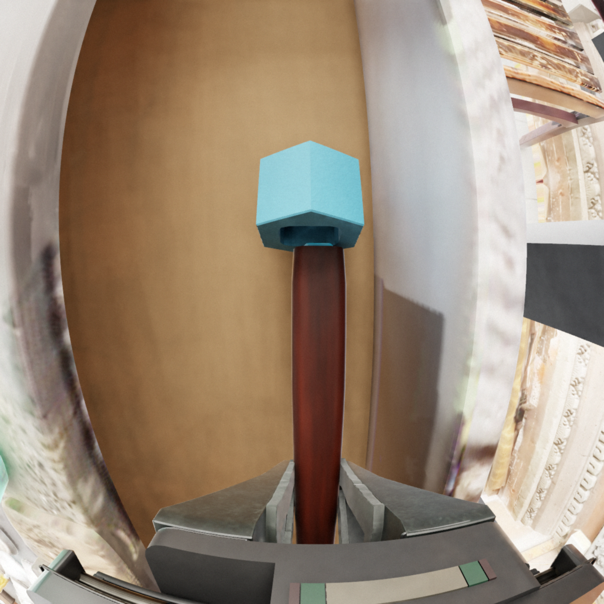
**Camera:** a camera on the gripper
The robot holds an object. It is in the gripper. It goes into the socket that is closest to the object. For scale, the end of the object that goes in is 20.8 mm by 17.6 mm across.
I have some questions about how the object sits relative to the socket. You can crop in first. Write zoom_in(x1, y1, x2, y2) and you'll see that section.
zoom_in(160, 200, 410, 450)
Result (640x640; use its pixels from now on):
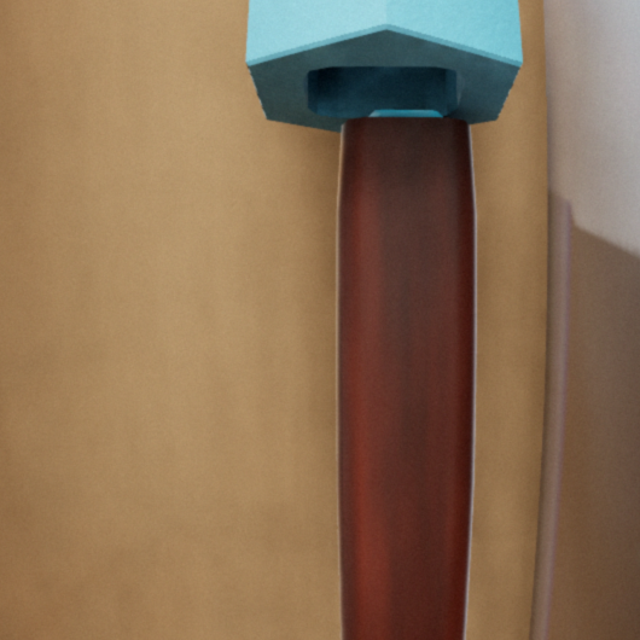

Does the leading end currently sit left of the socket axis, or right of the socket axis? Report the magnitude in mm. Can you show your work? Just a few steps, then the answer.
Leading end at [405, 118], socket at [383, 94]
Gap along the axis ≈ 1.0 mm
Pushed straight in, it lands at [405, 112]
Its miss has a component of 21.6 px right
Scale that way ≈ 6.38 px/mm
Offset = 21.6 / 6.38 = 3.4 mm
Answer: 3.4 mm right

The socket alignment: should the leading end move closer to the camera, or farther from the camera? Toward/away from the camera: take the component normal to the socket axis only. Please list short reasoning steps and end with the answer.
Leading end at [405, 118], socket at [383, 94]
Gap along the axis ≈ 1.0 mm
Pushed straight in, it lands at [405, 112]
Its miss has a component of 18.2 px farther from the camera
Scale that way ≈ 2.32 px/mm
Offset = 18.2 / 2.32 = 7.8 mm
Answer: closer

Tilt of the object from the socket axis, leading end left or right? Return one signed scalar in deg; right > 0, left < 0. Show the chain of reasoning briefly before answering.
Leading end at [405, 118]
50 mm back along its center line: [404, 435]
If it were straight, that would be at [407, 435]
The difference has a component of 3.2 px left
At about 6.64 px/mm, that's 3.2 / 6.64 = 0.5 mm
Its rear end leans asin(0.5 / 50) = 1° that way, so its leading end points right
Answer: 1
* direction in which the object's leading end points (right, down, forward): [0.01, -0.98, 0.18]
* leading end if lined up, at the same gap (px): [383, 100]
